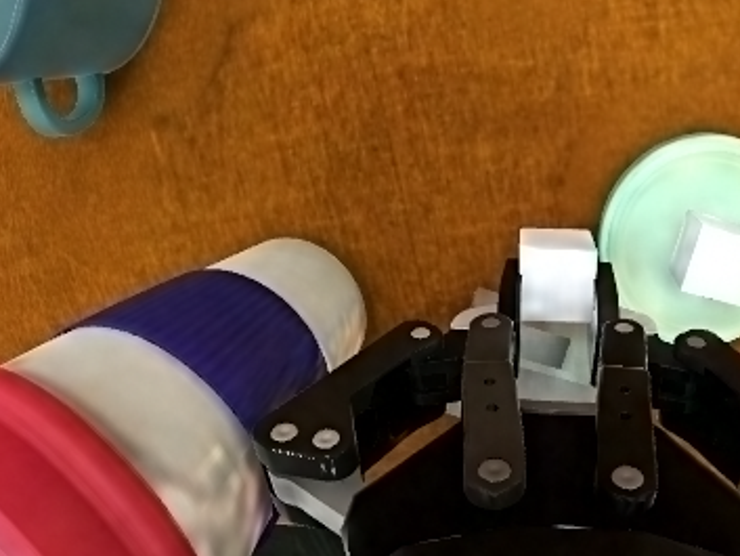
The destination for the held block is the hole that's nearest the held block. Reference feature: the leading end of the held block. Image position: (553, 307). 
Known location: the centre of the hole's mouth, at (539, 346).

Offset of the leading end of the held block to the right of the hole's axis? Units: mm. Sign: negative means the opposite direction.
-0.2
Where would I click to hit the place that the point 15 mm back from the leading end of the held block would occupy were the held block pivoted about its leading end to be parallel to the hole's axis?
(567, 267)
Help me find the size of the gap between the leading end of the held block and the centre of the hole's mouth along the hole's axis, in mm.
15.8
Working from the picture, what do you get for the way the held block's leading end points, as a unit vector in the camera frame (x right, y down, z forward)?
[-0.01, 0.95, 0.30]
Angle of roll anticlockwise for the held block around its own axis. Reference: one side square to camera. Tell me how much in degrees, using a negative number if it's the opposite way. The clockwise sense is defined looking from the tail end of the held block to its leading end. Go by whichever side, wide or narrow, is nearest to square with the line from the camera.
4.3
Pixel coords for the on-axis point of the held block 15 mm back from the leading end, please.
(555, 265)
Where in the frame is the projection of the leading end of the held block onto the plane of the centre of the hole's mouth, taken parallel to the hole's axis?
(539, 346)
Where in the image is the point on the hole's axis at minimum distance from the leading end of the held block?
(553, 306)
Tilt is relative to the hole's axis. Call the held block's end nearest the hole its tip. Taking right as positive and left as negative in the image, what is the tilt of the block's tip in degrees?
14.9°
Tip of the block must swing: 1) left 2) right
1
